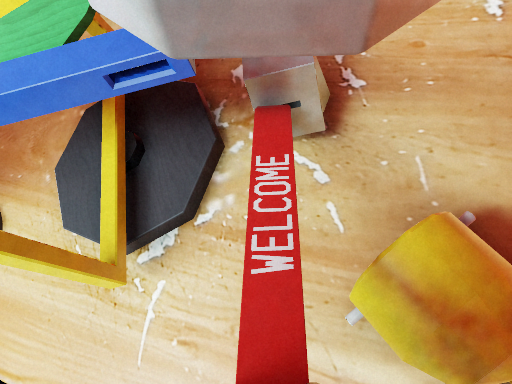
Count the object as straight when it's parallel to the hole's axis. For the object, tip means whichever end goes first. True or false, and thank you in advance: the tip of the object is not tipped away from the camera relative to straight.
False
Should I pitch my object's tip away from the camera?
No.
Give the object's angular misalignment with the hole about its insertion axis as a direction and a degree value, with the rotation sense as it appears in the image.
clockwise 9 deg
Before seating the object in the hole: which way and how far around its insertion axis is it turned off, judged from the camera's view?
clockwise 9°
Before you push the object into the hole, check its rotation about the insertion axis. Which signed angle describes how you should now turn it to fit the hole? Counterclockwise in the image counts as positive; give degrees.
+9°
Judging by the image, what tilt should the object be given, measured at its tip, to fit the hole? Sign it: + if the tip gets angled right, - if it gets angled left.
-3°
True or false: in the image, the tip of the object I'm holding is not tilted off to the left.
True
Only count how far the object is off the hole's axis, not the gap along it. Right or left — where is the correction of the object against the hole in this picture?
Right
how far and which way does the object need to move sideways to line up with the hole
4.9 mm right
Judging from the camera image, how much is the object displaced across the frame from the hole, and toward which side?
4.9 mm toward the left
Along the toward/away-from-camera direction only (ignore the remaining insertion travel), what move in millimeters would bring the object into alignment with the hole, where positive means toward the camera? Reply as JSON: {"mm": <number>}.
{"mm": -2.1}
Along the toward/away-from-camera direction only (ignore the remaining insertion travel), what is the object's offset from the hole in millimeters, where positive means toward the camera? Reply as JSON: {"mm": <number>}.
{"mm": 2.1}
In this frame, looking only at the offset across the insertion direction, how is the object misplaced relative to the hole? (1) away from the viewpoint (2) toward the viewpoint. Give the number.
2
